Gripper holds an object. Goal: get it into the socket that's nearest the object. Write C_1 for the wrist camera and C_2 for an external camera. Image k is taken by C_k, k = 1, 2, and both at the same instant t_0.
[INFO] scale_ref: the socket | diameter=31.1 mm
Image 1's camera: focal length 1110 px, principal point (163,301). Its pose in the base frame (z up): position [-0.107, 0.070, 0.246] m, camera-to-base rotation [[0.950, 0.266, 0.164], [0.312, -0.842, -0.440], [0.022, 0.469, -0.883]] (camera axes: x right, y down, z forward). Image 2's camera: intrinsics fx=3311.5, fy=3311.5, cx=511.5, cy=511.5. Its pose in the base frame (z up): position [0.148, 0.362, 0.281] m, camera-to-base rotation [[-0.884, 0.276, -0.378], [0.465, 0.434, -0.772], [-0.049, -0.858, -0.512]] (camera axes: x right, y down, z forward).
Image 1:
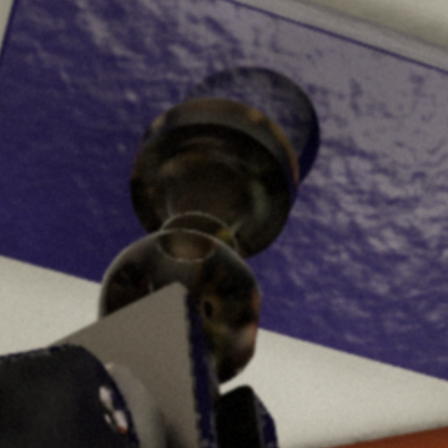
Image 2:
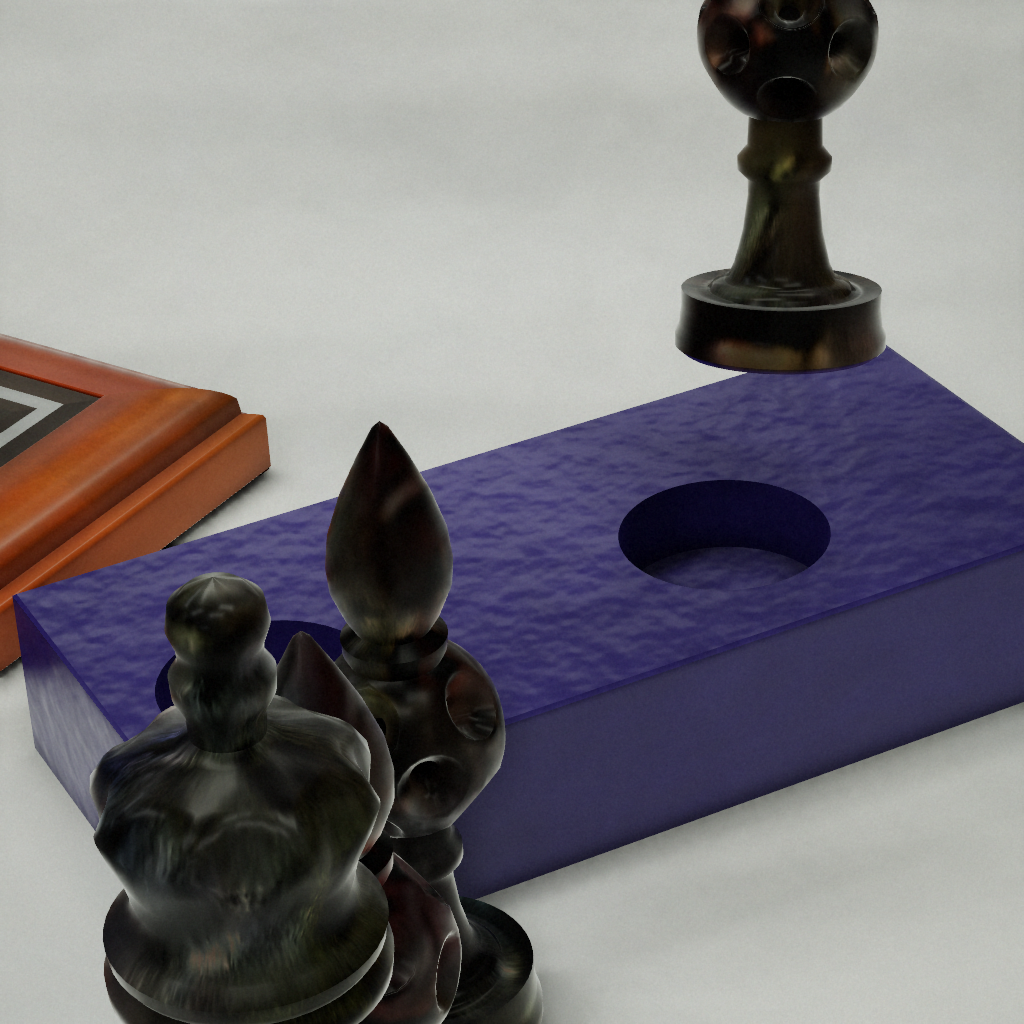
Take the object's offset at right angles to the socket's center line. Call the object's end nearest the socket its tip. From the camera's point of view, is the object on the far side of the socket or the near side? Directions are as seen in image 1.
The near side

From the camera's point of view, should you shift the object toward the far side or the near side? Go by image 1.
The far side

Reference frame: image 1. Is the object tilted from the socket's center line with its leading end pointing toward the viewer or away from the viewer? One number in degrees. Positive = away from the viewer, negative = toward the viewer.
-4

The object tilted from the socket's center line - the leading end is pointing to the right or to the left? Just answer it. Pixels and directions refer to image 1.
right

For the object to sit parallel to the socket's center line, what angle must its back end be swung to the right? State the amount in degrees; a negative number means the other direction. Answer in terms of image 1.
13
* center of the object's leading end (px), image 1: (217,171)
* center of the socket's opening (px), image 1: (244,140)
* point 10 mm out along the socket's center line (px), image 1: (249,157)
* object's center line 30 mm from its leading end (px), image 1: (189,259)
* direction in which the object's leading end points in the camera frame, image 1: [0.18, -0.57, 0.80]
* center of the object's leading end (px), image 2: (779,351)
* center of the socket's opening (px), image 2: (724,533)
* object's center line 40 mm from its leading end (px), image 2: (788,73)
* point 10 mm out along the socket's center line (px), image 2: (723,474)
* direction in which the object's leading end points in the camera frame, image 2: [-0.01, 0.95, 0.30]
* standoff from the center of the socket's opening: 28.7 mm
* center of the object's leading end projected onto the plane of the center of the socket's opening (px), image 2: (781,522)
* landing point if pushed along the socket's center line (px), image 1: (208,120)

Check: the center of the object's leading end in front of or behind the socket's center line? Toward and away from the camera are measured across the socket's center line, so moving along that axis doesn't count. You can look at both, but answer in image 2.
behind

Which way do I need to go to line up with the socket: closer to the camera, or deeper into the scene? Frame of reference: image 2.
Closer to the camera.

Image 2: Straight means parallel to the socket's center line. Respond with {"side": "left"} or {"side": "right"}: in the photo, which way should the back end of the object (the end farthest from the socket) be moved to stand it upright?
{"side": "left"}
